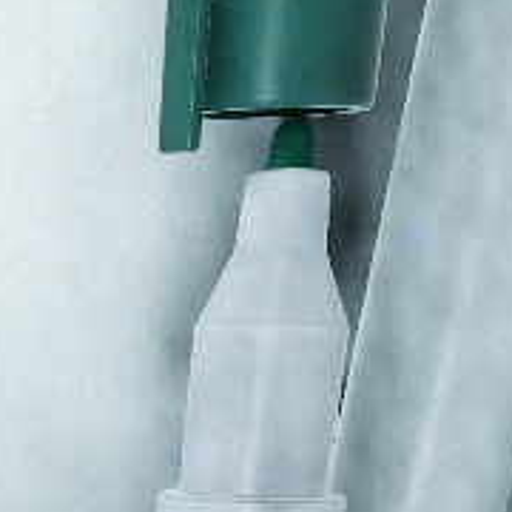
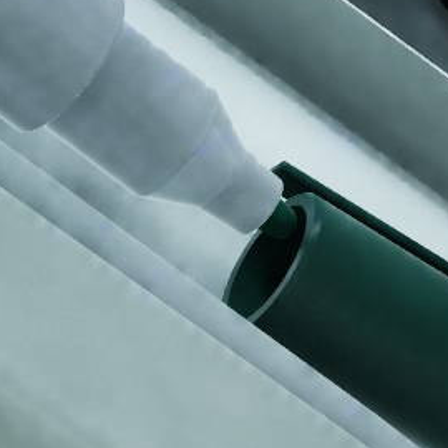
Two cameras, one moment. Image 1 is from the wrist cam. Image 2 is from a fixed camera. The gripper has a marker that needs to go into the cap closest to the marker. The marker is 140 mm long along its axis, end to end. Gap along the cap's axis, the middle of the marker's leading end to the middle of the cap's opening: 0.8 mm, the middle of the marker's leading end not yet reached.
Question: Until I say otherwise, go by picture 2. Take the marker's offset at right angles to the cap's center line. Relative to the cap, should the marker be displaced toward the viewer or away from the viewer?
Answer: Away from the viewer

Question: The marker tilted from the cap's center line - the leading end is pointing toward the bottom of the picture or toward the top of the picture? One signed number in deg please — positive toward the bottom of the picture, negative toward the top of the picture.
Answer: 5

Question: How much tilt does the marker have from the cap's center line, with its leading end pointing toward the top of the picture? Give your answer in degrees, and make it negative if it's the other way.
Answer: -5

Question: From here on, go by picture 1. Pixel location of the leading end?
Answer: (295, 119)

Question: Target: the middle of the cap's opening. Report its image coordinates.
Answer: (271, 112)

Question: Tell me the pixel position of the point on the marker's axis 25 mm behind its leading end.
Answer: (258, 436)

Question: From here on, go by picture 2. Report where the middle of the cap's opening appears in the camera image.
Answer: (266, 263)

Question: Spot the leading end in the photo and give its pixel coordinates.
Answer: (291, 230)

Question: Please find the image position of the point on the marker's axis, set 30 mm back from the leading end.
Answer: (71, 63)

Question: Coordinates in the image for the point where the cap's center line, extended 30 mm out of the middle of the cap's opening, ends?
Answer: (32, 120)

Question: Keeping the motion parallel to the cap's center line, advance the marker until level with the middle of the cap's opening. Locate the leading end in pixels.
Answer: (297, 234)

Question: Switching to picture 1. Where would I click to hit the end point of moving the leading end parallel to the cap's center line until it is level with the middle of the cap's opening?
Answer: (296, 108)

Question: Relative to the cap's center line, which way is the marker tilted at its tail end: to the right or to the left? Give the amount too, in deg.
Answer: left, 1°
